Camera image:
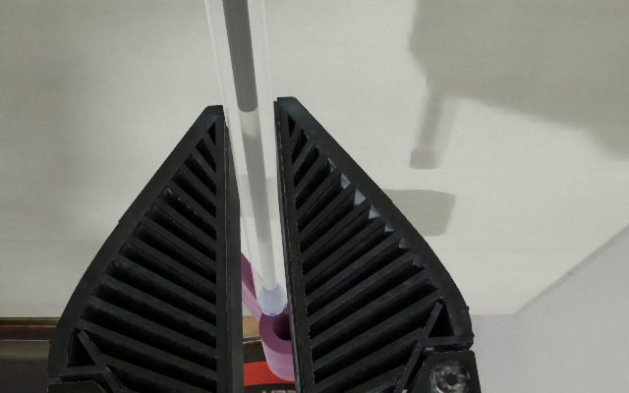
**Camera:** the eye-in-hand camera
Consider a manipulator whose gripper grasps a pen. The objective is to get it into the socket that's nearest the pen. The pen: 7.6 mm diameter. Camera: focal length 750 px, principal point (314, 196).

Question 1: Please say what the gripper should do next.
Move the pen 3.1 mm right. Then slide it straight in.

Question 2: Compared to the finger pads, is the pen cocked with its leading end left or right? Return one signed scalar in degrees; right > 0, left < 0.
0
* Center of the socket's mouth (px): (288, 325)
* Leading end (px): (272, 303)
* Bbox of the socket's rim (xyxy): [272, 310, 304, 340]
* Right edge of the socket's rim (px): (304, 322)
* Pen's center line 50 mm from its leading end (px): (261, 213)
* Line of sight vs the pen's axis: 21°

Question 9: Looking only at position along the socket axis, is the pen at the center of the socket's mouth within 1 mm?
No
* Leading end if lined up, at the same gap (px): (284, 302)
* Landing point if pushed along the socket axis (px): (277, 326)
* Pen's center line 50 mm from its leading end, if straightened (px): (256, 217)
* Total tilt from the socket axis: 1°
